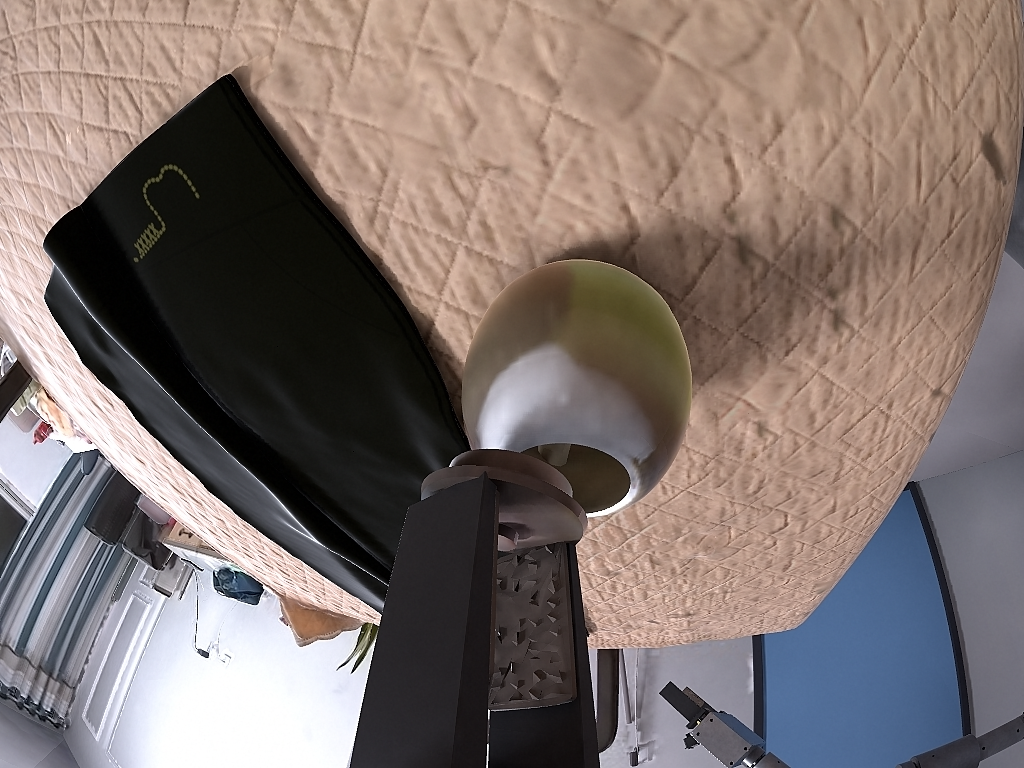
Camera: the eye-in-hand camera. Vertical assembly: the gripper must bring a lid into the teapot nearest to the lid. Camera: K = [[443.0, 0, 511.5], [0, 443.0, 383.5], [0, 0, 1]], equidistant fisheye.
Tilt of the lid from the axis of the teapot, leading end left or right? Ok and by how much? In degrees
right, 2.3 deg

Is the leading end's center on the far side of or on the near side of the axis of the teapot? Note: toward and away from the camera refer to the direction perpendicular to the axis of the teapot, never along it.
near side

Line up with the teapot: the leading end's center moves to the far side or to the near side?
far side

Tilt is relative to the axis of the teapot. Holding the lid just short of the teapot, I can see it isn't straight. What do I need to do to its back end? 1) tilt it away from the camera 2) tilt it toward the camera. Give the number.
2

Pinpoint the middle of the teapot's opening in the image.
x=567, y=482

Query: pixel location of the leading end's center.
x=509, y=485

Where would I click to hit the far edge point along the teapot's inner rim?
x=559, y=513

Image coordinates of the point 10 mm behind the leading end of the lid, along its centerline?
x=501, y=517

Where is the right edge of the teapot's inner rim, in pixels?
x=629, y=491

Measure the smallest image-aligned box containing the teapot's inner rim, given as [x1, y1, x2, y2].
[505, 443, 629, 513]

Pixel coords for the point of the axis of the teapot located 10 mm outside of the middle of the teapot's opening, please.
x=564, y=510

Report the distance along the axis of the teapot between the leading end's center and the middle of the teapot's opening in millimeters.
12 mm

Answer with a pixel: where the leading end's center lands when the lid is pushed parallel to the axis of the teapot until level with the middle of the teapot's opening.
x=516, y=453

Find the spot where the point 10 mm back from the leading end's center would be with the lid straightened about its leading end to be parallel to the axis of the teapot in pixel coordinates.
x=503, y=516

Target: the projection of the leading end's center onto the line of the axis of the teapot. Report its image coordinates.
x=563, y=514
